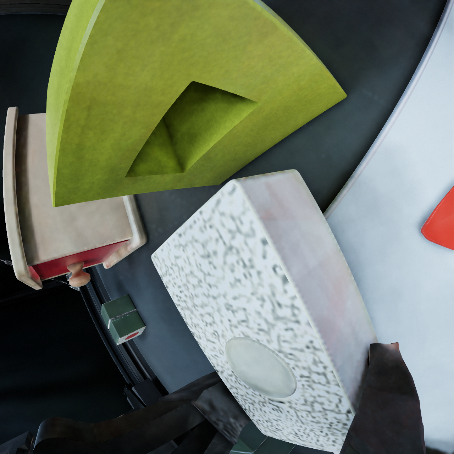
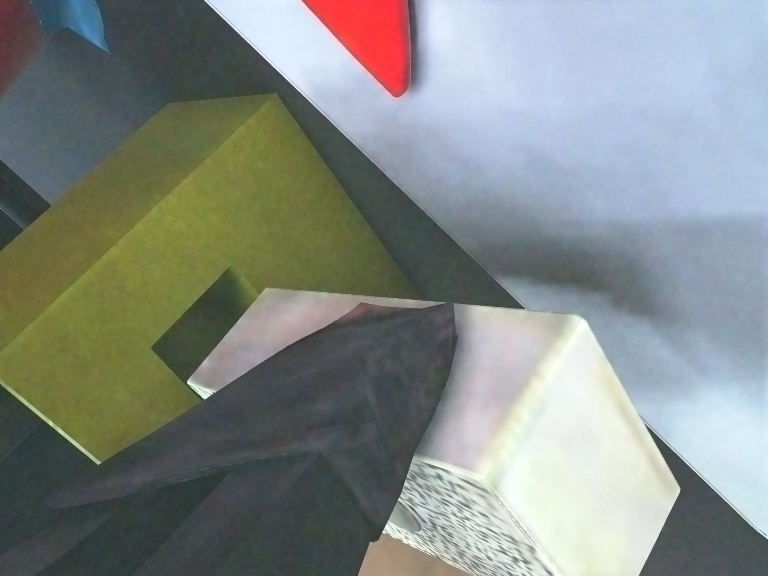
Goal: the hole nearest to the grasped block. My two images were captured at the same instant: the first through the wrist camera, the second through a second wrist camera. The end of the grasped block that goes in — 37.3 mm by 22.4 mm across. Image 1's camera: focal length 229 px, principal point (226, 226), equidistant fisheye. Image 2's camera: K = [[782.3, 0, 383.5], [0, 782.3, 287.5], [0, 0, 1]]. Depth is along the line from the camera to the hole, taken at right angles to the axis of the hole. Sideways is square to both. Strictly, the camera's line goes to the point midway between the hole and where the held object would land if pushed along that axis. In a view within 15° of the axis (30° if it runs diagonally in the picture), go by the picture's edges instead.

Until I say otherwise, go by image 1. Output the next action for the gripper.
Tilt the grasped block's rear end 7 deg left, pivoting on its leading end. Shift the grasped block 4 mm away from the camera. Then guide it straight in.
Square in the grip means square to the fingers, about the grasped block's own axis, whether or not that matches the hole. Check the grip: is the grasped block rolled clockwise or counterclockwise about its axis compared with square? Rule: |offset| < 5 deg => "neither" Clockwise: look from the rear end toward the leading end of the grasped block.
neither
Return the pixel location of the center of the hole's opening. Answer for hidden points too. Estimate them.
(185, 140)
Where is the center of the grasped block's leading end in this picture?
(215, 214)
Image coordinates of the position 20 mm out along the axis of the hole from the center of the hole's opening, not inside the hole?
(212, 205)
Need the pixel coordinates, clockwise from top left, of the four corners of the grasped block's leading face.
(149, 256), (233, 175), (295, 166), (207, 232)
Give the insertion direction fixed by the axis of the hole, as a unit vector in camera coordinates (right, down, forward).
[-0.38, -0.92, 0.10]
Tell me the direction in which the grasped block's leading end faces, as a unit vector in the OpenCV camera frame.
[-0.48, -0.87, 0.11]
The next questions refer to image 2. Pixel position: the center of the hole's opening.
(249, 366)
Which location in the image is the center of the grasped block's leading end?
(290, 396)
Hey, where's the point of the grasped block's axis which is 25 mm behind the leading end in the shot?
(368, 418)
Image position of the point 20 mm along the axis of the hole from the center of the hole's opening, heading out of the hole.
(297, 390)
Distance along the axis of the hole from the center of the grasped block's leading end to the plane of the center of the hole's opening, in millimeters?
23 mm
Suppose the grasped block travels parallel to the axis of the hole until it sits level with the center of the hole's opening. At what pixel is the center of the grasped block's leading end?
(233, 368)
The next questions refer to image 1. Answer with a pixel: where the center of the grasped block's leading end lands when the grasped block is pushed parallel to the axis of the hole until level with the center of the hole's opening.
(183, 134)
